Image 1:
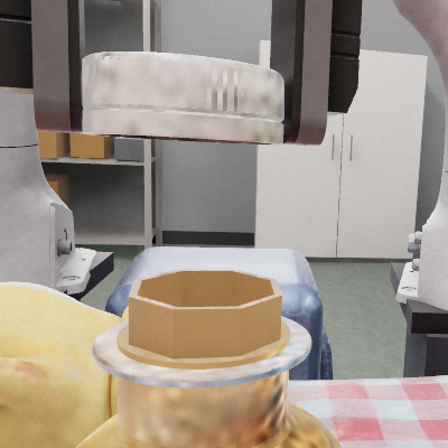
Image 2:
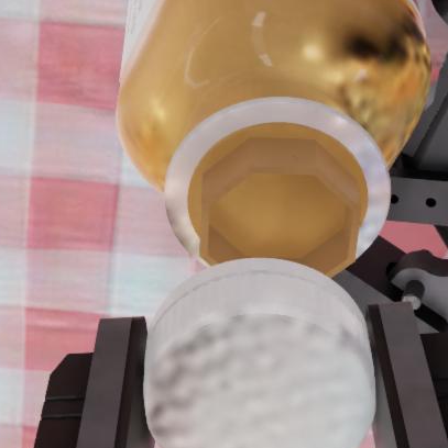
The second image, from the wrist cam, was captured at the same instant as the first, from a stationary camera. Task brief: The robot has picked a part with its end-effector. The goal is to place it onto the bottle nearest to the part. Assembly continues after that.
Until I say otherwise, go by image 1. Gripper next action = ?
Swing the part's back end 6 degrees towards the camera, pivoting on its leading end. Shift the part 4.1 mm right and 2.1 mm away from the camera. Then guide it straight on.
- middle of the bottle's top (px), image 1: (207, 286)
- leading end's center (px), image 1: (186, 139)
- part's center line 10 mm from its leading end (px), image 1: (186, 85)
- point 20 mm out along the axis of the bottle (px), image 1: (208, 187)
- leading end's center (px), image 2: (258, 352)
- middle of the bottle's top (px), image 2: (279, 233)
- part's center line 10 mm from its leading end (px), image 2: (259, 391)
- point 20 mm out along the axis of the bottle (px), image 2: (282, 305)
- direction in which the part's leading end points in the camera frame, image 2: [-0.01, -0.44, 0.90]
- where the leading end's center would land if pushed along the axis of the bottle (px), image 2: (255, 242)
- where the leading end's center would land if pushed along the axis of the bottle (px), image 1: (185, 290)
